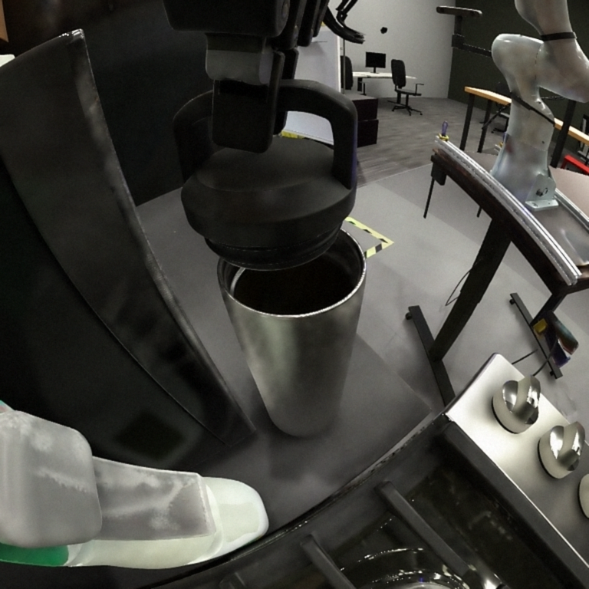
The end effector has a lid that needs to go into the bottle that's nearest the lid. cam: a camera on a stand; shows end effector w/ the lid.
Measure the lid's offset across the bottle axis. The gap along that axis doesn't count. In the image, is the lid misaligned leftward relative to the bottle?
Yes
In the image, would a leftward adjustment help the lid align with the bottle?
No
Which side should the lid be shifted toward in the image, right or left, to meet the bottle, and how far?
Right, 7.2 mm
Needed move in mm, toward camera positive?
9.0 mm
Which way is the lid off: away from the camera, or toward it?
away
